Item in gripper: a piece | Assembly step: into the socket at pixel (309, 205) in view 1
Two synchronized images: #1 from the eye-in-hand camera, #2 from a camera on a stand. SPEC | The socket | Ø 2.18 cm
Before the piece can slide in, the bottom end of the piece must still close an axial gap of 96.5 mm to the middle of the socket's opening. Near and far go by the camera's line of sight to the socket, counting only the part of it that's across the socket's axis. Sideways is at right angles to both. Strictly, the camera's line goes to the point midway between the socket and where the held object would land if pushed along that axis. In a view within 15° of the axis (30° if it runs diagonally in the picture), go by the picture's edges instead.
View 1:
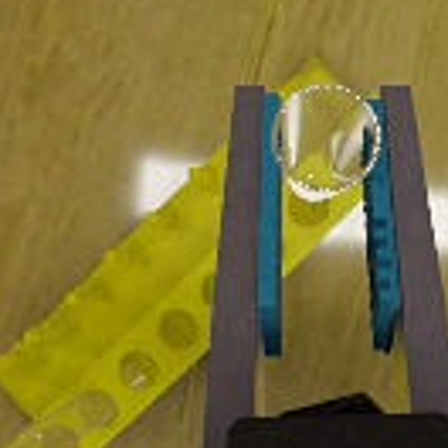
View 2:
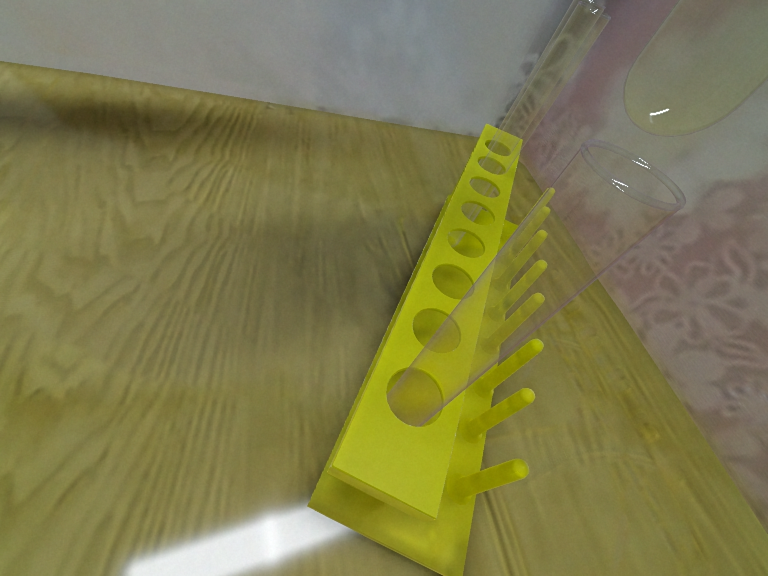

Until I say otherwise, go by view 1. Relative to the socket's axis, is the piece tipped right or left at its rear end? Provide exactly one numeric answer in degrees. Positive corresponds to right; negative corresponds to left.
0
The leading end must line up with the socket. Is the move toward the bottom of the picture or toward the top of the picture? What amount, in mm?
Down, 11.3 mm
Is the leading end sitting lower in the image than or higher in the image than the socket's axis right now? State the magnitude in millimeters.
Higher, 11.3 mm
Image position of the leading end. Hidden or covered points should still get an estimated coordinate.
[313, 177]
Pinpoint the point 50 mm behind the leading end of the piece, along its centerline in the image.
[315, 171]
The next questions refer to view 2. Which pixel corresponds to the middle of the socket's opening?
[437, 329]
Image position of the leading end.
[643, 129]
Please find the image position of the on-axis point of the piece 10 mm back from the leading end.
[692, 73]
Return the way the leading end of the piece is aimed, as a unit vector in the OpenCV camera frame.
[-0.25, 0.60, 0.76]
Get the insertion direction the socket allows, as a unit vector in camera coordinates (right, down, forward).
[-0.24, 0.60, 0.77]
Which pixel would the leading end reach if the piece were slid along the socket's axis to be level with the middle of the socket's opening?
[448, 353]
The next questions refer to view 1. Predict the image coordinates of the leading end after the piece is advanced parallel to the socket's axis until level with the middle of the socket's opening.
[310, 183]
